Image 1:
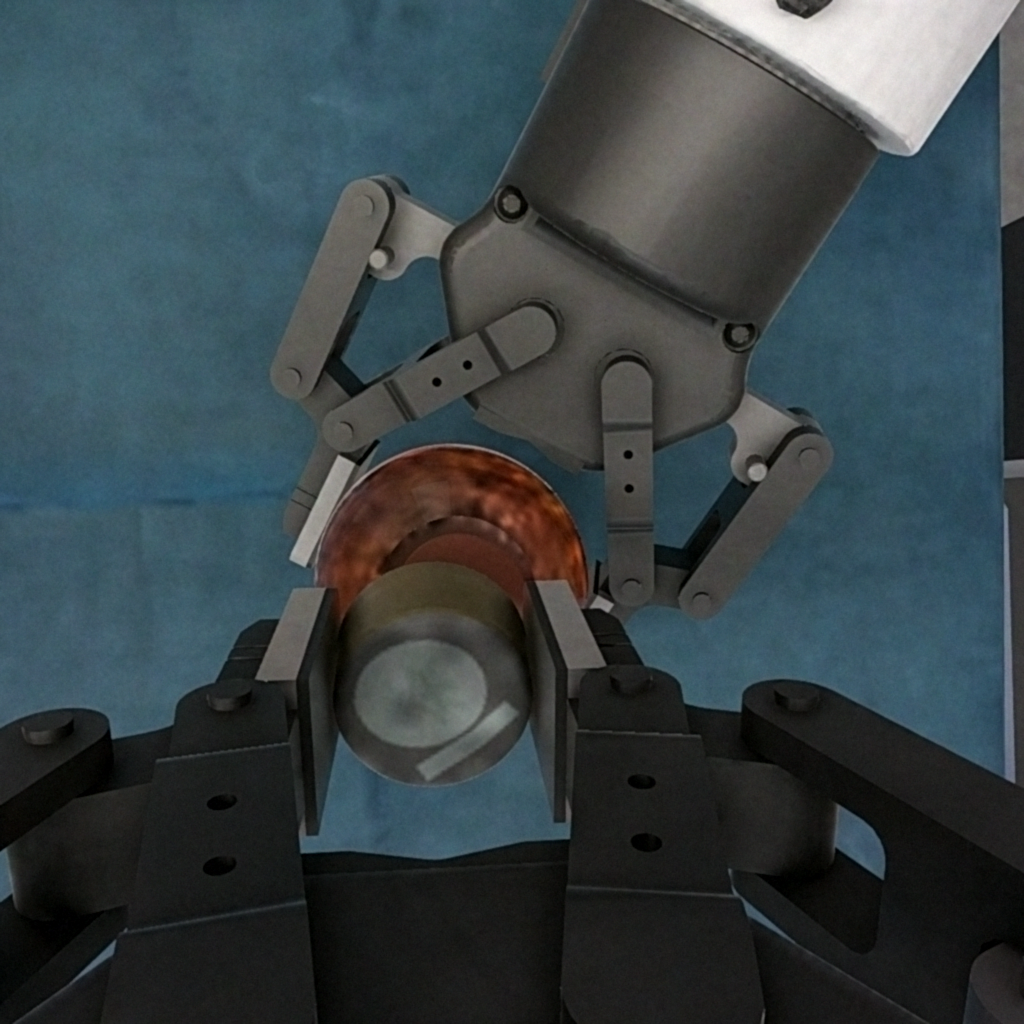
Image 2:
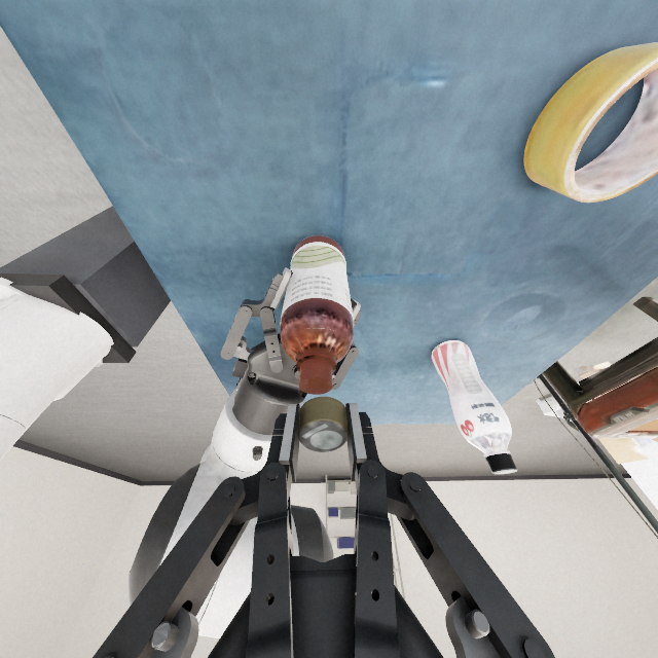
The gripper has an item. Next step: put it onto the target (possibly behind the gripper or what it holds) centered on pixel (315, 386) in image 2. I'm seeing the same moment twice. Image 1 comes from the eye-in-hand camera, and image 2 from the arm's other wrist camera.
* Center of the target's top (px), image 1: [460, 602]
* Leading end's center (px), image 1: [432, 649]
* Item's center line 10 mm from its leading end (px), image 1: [433, 678]
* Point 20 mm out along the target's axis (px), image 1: [465, 612]
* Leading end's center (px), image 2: [323, 413]
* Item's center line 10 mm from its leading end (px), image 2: [323, 426]
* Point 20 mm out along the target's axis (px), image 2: [315, 413]
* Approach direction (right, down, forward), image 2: [-0.01, -0.73, 0.69]
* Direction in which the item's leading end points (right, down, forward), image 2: [-0.02, -0.48, 0.88]
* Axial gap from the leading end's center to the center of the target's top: 0.0227 m
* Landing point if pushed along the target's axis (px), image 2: [323, 382]
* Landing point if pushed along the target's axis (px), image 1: [431, 632]
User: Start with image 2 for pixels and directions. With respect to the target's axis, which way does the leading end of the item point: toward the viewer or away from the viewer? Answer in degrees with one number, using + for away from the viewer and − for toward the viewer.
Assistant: 18.0
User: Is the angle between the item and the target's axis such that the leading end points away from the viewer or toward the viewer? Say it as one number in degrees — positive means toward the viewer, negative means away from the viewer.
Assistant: -18.0
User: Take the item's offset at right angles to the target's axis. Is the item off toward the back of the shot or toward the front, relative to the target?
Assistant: Toward the front
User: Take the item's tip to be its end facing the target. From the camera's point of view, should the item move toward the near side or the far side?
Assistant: Toward the far side.
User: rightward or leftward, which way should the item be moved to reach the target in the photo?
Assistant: leftward
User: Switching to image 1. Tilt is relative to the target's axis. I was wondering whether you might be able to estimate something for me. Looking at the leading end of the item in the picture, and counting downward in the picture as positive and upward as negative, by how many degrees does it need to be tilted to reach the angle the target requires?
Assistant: +18.0°
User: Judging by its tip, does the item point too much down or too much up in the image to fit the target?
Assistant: up
